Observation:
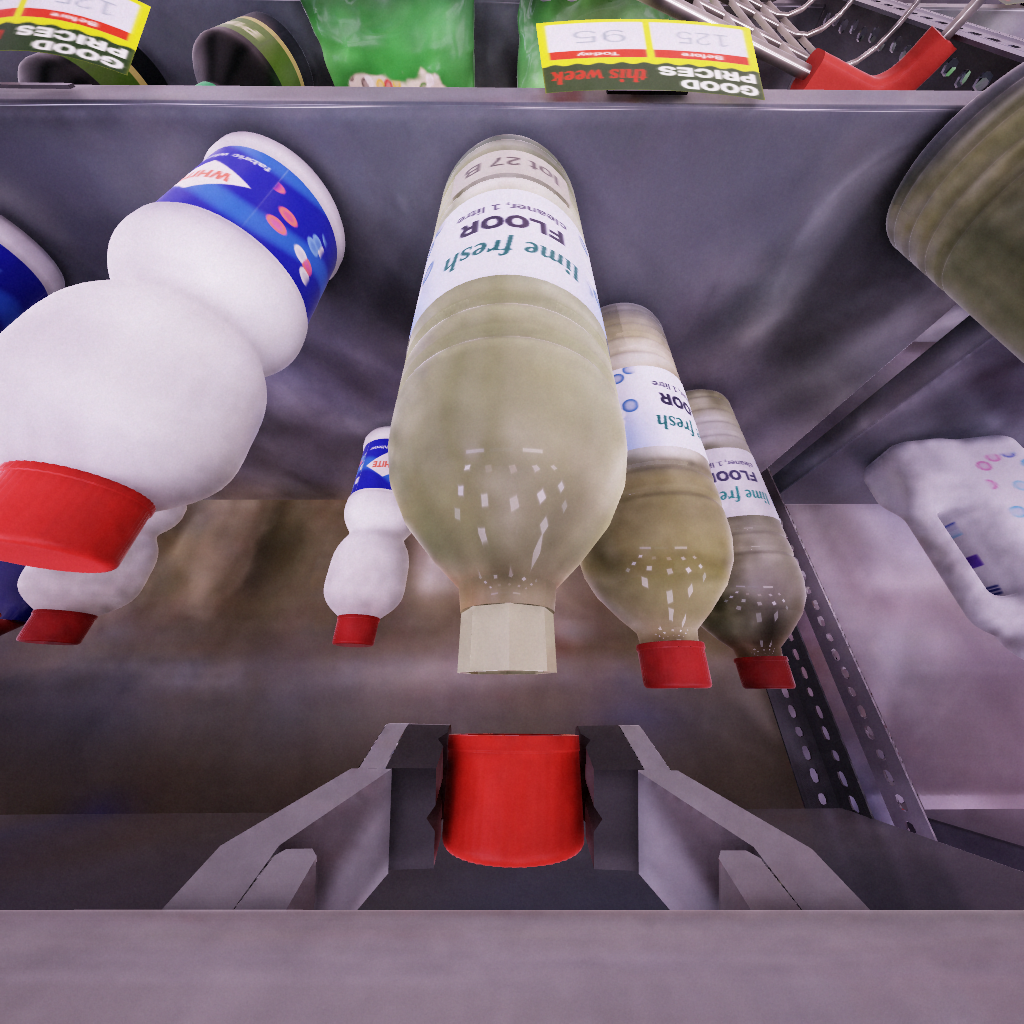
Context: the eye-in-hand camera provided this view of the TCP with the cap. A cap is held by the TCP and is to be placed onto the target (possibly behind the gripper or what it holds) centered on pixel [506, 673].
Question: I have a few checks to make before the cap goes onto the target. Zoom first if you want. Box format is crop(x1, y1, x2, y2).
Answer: crop(390, 640, 650, 900)
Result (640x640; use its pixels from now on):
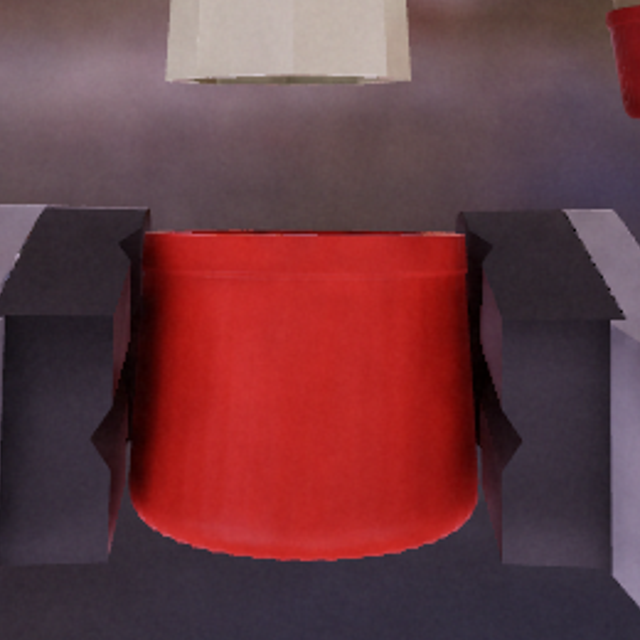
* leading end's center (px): (304, 232)
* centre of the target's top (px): (287, 81)
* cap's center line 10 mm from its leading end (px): (303, 367)
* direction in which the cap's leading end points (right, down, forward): [0.01, -0.84, 0.55]
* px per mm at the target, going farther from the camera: 0.5
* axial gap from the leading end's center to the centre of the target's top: 13.1 mm
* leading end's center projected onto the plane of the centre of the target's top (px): (303, 80)

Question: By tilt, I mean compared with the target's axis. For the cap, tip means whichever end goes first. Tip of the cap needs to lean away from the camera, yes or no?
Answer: No

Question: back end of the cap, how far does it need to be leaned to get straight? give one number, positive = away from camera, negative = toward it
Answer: +4.7°

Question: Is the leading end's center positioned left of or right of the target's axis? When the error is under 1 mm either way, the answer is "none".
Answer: right

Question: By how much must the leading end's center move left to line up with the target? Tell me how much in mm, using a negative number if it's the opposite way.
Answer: 1.7

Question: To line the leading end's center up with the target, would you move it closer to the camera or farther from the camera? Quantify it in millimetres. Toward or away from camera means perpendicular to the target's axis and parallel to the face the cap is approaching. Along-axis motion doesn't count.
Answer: Hard to tell from this view: somewhere between 10.0 mm closer and 11.0 mm farther. A closer look or another angle would help.
